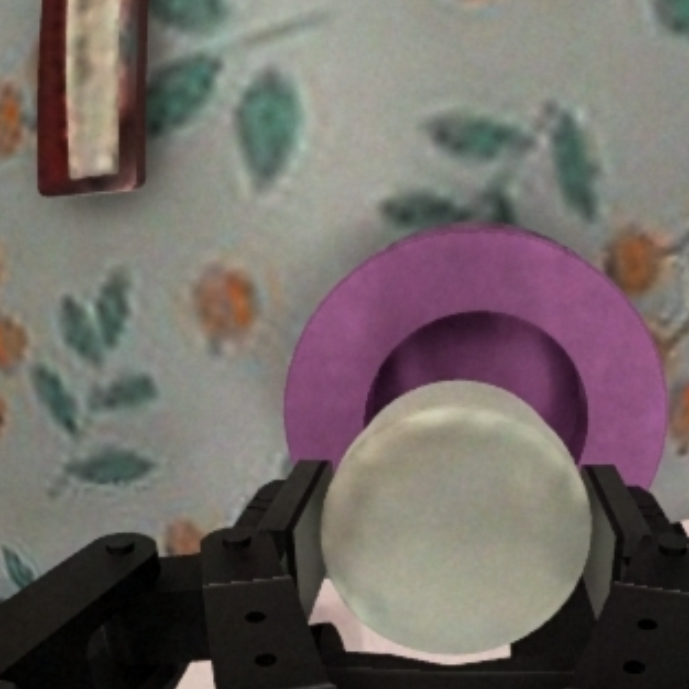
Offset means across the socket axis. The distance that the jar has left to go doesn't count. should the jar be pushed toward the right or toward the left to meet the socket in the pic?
toward the right
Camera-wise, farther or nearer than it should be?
Farther
